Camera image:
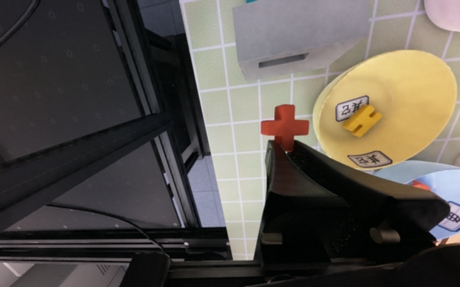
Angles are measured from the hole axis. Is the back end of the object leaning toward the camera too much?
Yes

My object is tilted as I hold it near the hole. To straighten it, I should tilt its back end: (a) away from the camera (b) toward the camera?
a

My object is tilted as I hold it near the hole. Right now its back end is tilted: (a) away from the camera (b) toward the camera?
b

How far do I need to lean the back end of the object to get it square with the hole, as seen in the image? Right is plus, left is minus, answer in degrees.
5°

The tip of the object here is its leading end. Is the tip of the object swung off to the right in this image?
Yes.

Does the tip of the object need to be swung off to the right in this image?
No.
